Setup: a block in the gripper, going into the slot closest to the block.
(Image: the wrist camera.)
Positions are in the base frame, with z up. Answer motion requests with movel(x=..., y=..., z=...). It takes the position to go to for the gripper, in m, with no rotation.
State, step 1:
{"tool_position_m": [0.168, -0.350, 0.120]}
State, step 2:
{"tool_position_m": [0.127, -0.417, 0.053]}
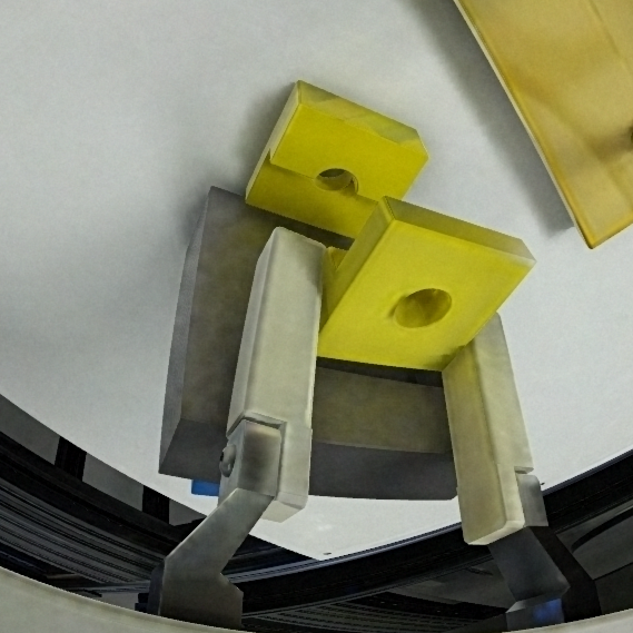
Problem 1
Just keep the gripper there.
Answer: movel(x=0.127, y=-0.417, z=0.053)
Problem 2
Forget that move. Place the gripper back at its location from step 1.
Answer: movel(x=0.168, y=-0.350, z=0.120)
